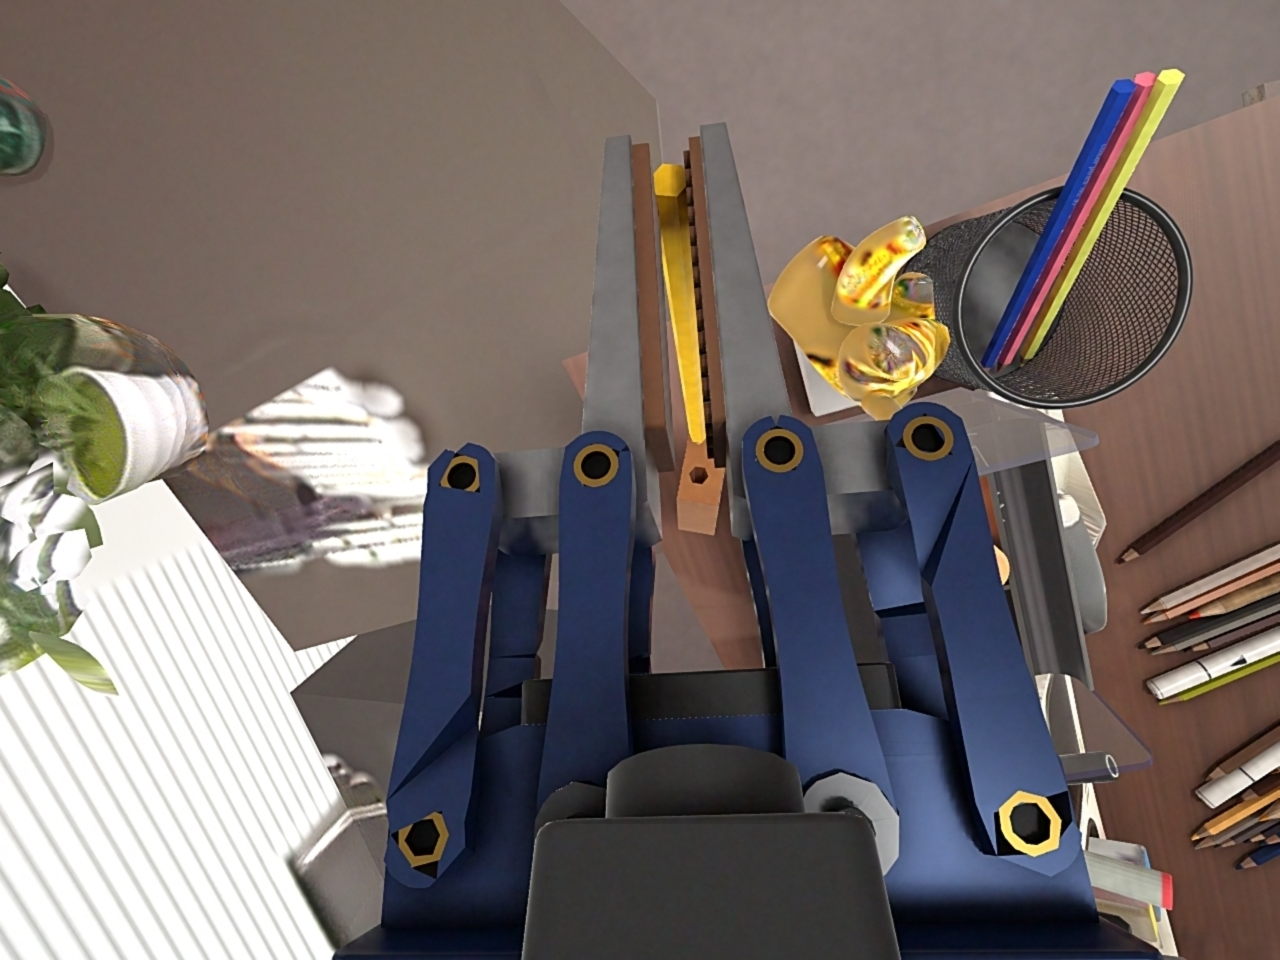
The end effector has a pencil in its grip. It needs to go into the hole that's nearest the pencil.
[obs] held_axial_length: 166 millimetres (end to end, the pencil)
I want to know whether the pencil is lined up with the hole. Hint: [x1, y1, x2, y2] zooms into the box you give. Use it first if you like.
[650, 390, 760, 500]
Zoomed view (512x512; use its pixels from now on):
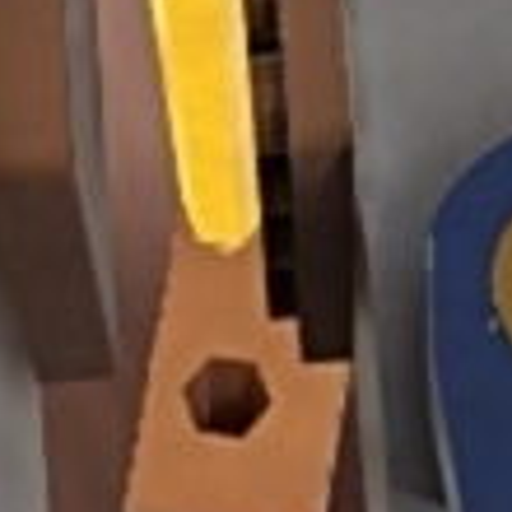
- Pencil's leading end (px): (230, 246)
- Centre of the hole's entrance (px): (226, 396)
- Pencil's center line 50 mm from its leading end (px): (208, 57)
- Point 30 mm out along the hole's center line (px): (231, 284)
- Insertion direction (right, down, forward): [0.07, 0.33, 0.94]
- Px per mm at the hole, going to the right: 10.0
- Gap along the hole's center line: 31.1 mm
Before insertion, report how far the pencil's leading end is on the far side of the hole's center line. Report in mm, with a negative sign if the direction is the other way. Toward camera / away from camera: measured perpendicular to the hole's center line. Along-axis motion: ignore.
3.3
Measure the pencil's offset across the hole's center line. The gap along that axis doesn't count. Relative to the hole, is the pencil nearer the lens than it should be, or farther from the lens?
Farther
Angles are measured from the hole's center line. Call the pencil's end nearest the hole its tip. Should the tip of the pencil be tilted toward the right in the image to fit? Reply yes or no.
no
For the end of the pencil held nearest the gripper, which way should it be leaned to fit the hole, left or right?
right
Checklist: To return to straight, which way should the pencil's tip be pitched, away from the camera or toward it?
The tip should be pitched 6° toward the camera.
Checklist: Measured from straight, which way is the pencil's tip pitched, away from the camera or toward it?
The tip is pitched 6° away from the camera.
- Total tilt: 7°
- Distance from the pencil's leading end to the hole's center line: 3.3 mm
